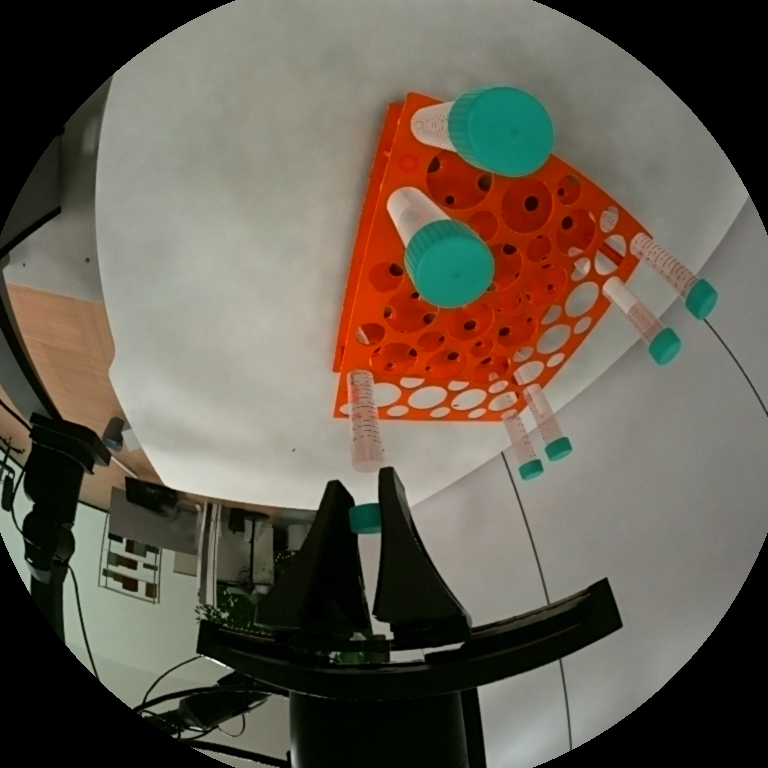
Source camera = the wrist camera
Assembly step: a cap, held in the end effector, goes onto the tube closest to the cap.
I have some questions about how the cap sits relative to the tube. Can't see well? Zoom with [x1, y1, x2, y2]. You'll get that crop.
[310, 430, 440, 560]
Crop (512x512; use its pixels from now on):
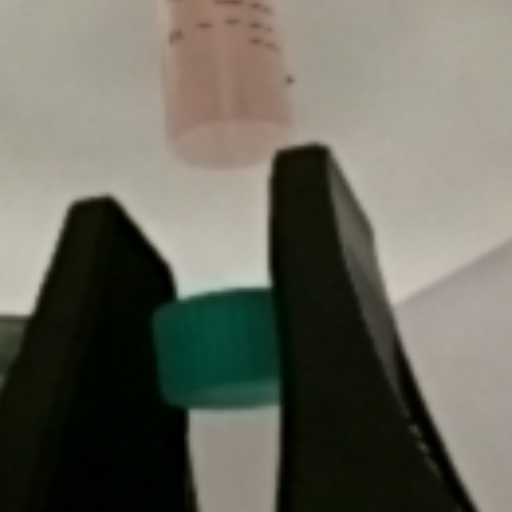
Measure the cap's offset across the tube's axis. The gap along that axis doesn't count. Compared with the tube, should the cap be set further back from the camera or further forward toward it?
Further back
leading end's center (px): (239, 311)
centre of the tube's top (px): (232, 147)
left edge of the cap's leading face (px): (151, 319)
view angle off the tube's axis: 67.4°
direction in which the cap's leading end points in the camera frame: [-0.12, -0.76, 0.64]
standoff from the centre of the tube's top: 23.3 mm
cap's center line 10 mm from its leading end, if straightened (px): (248, 391)
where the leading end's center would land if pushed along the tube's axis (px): (222, 137)
